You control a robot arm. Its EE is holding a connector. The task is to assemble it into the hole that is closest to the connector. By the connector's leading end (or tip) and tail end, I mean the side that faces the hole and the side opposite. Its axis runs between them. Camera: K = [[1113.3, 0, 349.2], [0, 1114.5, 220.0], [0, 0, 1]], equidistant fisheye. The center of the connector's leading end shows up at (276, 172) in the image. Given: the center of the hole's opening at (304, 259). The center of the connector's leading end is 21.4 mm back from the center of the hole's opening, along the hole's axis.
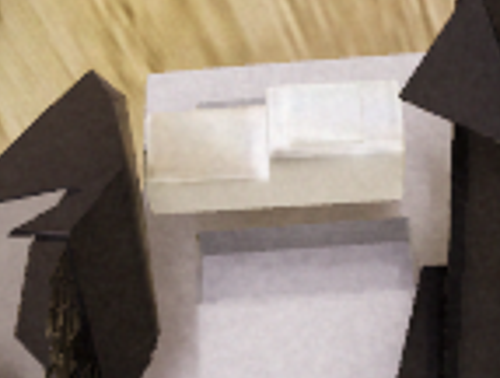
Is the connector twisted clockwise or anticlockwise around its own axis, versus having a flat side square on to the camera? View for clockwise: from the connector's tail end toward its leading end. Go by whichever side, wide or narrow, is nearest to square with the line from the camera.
Clockwise
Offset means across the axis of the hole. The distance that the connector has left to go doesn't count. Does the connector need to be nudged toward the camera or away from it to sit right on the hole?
Away from it
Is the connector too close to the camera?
Yes.
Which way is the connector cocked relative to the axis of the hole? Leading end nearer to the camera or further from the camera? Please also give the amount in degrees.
0 deg
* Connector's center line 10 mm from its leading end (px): (269, 115)
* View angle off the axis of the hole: 28 deg
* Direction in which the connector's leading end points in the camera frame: [0.01, 0.51, 0.86]
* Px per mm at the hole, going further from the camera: 7.3
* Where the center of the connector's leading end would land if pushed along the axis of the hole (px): (291, 268)
